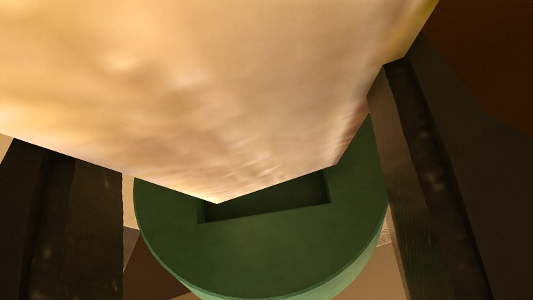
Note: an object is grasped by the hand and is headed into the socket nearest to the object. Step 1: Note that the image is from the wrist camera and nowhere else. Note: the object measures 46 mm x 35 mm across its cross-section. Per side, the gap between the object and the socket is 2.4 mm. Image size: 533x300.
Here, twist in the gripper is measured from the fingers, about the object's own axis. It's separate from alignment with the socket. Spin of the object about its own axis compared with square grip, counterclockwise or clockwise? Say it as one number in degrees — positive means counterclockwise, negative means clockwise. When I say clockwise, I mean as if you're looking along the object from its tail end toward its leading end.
10
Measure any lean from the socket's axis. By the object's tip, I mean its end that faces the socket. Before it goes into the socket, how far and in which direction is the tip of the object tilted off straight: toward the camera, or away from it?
21° away from the camera
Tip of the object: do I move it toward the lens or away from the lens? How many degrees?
Toward the lens, 21°
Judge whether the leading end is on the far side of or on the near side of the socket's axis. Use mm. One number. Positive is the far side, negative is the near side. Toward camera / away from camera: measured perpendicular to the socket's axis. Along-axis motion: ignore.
3.1
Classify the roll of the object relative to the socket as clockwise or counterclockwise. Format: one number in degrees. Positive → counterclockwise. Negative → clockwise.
9
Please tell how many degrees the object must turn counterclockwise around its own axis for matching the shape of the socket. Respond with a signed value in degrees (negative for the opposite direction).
-9
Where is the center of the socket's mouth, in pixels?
(258, 167)
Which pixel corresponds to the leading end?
(262, 139)
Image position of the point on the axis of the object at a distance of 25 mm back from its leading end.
(256, 123)
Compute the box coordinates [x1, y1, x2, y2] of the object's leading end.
[190, 77, 336, 203]
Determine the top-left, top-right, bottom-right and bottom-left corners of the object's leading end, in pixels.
(190, 116), (305, 77), (336, 164), (217, 203)
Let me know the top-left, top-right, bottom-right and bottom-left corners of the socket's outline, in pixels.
(194, 136), (313, 115), (331, 202), (197, 224)
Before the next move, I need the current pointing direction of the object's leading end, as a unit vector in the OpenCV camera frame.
[0.07, 0.18, 0.98]
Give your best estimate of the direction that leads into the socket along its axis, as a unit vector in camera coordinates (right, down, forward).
[0.13, 0.51, 0.85]
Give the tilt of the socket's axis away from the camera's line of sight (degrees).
30
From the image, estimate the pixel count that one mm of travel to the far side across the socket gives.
2.2
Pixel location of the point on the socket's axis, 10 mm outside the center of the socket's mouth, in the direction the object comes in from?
(254, 154)
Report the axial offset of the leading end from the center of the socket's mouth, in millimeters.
13.8
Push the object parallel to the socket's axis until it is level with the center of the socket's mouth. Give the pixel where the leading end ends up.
(266, 157)
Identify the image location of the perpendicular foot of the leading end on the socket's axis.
(252, 149)
